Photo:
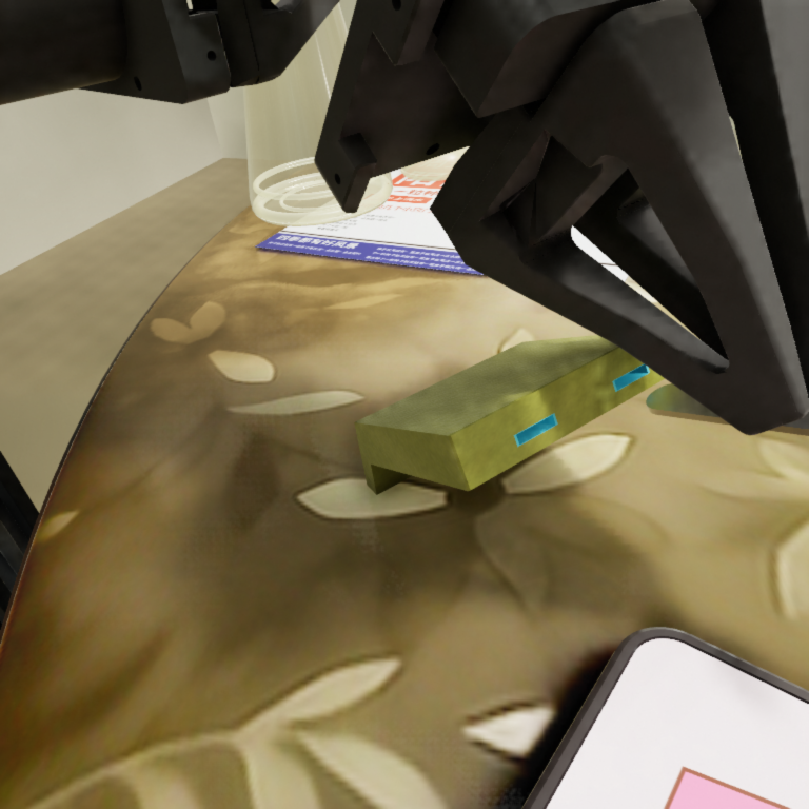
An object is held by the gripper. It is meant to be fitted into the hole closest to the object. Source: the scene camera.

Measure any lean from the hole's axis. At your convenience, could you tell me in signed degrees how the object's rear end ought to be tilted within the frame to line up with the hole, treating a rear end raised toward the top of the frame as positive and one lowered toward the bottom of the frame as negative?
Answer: +4°

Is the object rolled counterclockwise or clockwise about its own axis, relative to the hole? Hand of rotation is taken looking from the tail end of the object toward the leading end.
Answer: Counterclockwise

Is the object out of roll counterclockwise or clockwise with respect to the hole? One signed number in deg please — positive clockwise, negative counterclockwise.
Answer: -14

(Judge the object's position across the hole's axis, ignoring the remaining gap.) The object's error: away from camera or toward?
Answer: Away from the camera.

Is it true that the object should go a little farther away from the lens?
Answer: No
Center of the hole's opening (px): (631, 376)
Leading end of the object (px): (651, 396)
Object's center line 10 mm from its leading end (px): (685, 400)
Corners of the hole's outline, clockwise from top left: (614, 380), (645, 363), (648, 373), (617, 390)
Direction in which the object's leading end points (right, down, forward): [-0.47, -0.10, 0.88]
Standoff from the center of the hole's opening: 5.2 mm
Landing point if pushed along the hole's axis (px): (635, 396)
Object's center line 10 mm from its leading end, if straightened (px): (684, 397)
